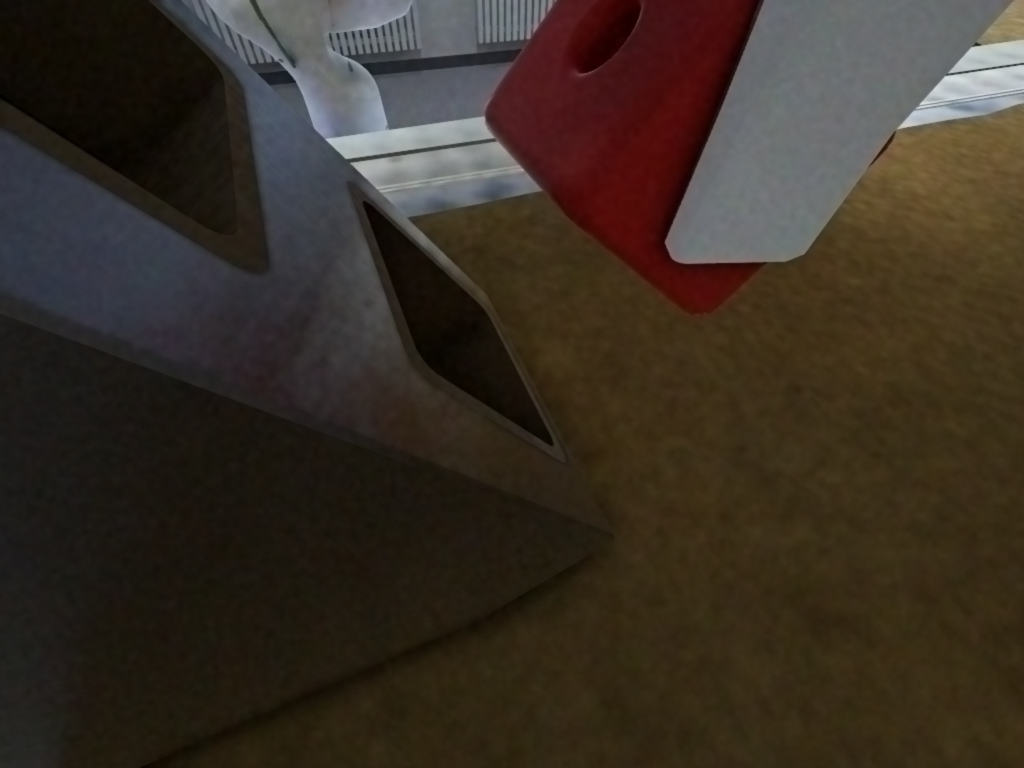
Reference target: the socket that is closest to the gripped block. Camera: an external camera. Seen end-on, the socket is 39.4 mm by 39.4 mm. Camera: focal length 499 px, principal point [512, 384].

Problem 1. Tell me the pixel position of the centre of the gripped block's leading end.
[587, 223]
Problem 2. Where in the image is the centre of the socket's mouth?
[463, 328]
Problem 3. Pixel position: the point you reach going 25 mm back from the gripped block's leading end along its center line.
[720, 69]
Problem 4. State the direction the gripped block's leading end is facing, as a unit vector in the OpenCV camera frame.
[-0.63, 0.68, 0.37]
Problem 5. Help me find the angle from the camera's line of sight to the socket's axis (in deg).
76.3°
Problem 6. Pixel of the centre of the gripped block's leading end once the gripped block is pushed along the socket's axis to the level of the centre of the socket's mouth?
[451, 328]
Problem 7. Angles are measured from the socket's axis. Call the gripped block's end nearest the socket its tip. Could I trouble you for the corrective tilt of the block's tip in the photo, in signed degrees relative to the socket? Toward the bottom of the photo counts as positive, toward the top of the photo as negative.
-12.0°
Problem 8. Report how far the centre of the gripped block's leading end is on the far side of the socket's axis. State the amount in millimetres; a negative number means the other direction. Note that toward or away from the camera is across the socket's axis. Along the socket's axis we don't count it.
-6.8
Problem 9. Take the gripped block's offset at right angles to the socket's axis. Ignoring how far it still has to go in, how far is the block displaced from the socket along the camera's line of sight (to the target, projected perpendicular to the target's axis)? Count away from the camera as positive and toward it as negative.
-6.8 mm
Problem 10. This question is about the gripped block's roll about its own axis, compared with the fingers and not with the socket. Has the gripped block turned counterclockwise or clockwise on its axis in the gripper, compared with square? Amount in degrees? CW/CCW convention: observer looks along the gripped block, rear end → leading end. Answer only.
Counterclockwise, 3.2°
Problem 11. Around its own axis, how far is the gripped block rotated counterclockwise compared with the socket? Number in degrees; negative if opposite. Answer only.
-5.1
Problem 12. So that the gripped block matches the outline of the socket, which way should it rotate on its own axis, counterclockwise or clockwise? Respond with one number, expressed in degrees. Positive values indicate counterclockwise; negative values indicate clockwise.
5.1
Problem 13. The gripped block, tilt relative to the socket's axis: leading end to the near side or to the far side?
Far side
